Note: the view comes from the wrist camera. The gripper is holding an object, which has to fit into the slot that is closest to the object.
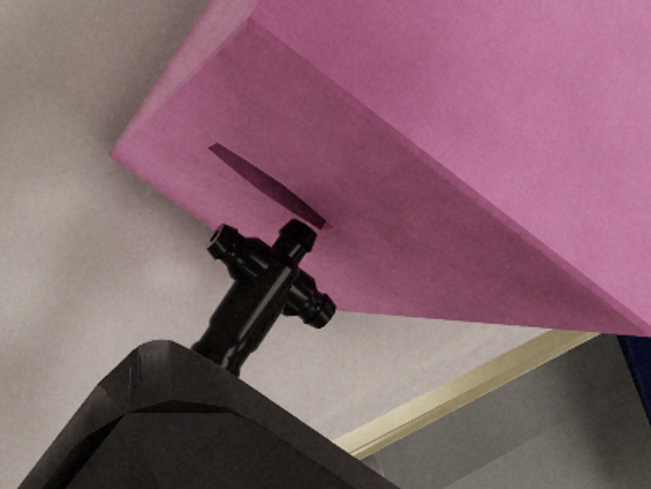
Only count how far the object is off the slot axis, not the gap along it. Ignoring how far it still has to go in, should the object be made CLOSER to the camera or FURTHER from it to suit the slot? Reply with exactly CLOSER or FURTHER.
FURTHER

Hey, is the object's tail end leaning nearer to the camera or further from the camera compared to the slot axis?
Further

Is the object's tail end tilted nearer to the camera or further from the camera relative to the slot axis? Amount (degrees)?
Further, 2°

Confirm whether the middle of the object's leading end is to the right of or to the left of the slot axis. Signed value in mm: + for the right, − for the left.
7.3

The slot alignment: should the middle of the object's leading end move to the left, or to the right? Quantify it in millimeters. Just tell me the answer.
Left, 7.3 mm
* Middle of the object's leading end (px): (303, 227)
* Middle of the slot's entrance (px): (270, 187)
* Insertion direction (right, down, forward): [0.54, -0.84, 0.07]
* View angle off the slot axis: 74°
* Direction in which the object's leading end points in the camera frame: [0.56, -0.83, 0.04]
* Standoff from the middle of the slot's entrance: 3.0 mm
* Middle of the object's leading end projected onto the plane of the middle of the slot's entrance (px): (314, 210)
